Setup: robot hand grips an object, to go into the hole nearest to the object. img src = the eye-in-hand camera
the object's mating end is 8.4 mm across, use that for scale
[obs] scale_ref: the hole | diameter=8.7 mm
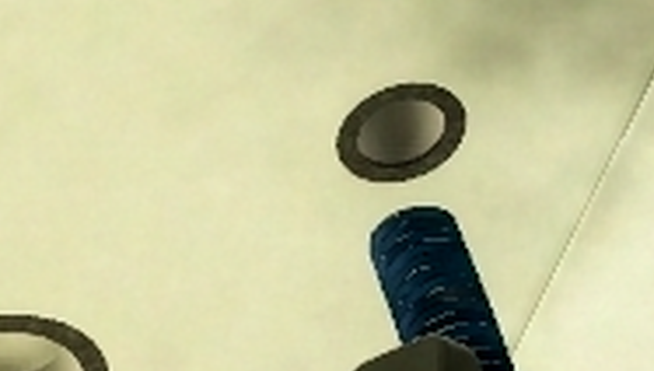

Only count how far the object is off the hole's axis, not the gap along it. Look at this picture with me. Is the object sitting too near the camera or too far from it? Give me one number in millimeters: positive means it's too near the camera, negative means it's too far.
+4.0 mm
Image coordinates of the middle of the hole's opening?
[402, 134]
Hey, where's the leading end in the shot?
[411, 234]
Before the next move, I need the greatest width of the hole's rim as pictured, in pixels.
92 px
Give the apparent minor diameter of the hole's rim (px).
64 px
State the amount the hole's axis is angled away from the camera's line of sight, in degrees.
46°
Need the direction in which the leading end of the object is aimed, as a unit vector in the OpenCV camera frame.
[-0.27, -0.62, 0.73]
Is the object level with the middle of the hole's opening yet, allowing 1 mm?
no
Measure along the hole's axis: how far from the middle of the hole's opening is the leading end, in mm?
15.9 mm
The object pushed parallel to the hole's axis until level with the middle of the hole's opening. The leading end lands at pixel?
[369, 114]
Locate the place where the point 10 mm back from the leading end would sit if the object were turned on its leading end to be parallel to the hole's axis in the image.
[442, 320]
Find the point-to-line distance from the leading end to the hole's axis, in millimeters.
4.6 mm
